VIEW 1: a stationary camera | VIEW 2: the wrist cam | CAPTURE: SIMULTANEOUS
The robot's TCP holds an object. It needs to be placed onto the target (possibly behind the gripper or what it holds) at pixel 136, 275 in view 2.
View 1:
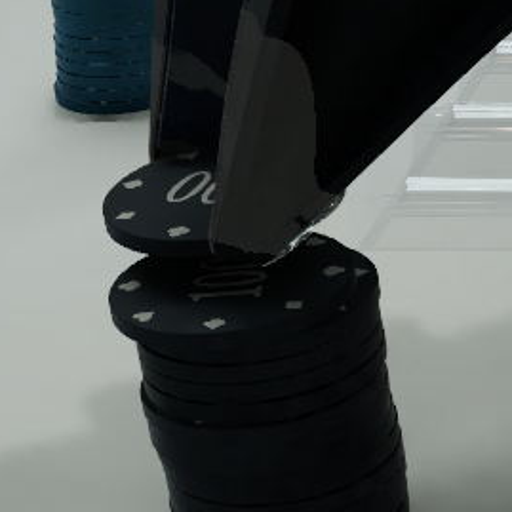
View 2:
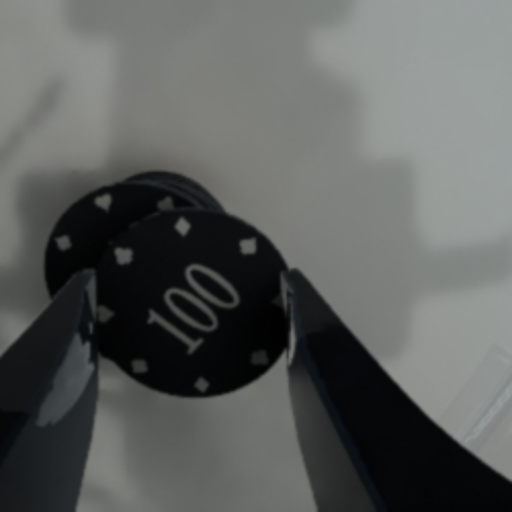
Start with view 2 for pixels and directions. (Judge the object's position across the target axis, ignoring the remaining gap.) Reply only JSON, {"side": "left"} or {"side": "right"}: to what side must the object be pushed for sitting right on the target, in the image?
{"side": "left"}

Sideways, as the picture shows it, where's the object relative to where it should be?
Too far right
